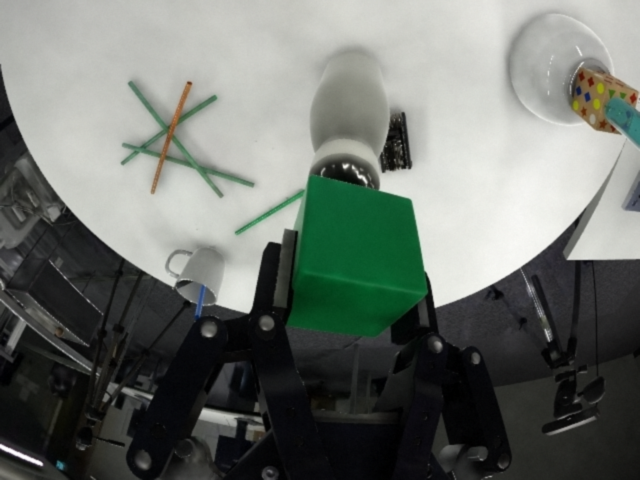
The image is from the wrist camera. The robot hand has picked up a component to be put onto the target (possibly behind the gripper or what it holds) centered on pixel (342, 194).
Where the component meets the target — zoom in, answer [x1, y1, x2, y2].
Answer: [230, 110, 500, 380]
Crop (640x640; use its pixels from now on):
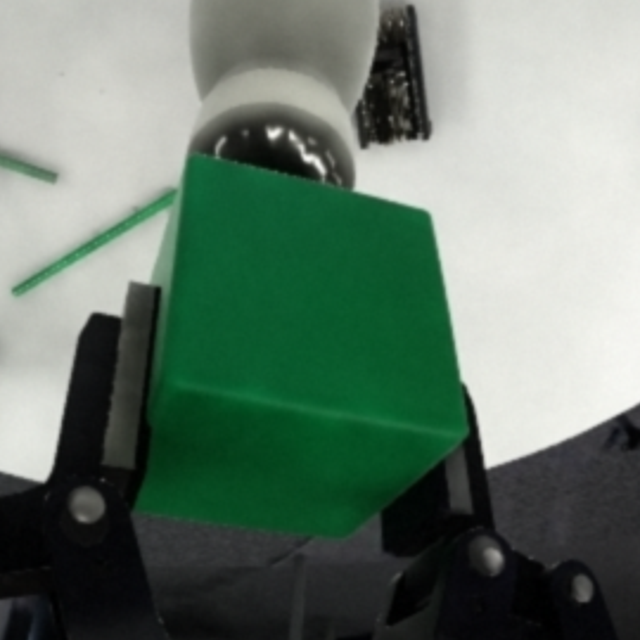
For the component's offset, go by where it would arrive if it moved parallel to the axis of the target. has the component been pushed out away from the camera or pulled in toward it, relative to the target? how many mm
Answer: pulled in toward the camera, 3.3 mm
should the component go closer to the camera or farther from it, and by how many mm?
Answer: farther from the camera, 3.3 mm
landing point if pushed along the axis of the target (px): [281, 190]
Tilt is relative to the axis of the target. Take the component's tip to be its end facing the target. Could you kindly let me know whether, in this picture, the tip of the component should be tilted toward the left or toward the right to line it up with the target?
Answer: The tip should be tilted toward the right.
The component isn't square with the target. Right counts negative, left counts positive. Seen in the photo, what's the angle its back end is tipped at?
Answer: -3°
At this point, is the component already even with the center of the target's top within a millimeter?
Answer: no
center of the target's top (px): [267, 200]
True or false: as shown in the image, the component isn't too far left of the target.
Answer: True
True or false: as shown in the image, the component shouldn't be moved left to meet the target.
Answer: False
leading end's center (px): [276, 261]
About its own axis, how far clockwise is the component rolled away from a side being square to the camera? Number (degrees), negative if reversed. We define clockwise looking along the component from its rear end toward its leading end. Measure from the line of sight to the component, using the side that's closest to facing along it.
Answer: 18
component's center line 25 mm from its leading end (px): [276, 360]
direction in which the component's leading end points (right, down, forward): [0.05, -0.79, 0.61]
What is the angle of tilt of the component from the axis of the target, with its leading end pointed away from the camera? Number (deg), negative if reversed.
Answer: -6
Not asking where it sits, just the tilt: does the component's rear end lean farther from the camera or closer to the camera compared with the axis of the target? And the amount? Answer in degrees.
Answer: 6° farther
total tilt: 7°
